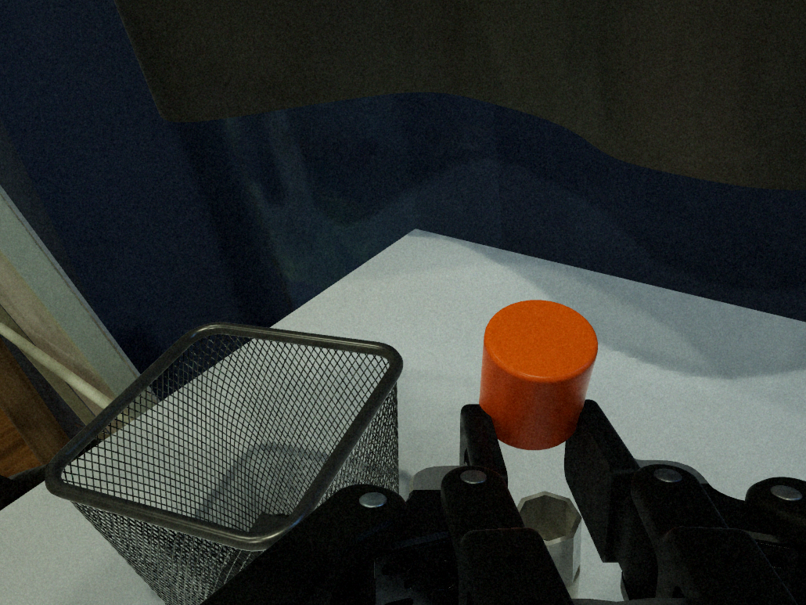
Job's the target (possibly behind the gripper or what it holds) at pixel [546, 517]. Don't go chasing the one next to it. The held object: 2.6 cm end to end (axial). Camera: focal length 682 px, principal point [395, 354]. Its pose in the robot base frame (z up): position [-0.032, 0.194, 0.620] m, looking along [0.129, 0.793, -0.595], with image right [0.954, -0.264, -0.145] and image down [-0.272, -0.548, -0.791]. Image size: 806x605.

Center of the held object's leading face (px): [528, 410]
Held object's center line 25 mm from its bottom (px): [540, 341]
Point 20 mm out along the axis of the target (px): [545, 468]
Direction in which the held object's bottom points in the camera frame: [0.05, 0.67, 0.74]
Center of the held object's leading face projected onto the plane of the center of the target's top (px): [533, 522]
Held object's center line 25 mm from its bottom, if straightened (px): [525, 327]
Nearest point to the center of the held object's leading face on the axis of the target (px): [544, 405]
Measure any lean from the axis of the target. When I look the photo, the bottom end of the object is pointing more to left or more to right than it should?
left
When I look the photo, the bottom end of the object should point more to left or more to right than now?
right
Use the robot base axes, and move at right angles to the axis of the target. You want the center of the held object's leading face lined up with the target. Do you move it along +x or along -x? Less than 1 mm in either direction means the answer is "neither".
+x
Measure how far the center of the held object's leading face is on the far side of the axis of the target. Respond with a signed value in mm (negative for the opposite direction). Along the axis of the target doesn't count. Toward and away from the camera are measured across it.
-1.9
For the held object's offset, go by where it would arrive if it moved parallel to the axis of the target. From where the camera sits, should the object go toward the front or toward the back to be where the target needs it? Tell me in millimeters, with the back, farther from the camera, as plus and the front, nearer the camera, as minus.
+1.9 mm
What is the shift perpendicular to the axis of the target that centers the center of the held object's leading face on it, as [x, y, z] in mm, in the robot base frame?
[4.3, 0.2, 0.0]
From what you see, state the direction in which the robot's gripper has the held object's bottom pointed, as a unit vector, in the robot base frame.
[-0.04, 0.21, -0.98]
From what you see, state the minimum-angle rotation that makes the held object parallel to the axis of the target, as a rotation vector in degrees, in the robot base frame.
[-12, -2, 0]
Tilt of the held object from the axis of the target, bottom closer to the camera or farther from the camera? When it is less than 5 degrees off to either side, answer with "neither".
Farther
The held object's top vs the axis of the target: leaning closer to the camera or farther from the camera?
Closer
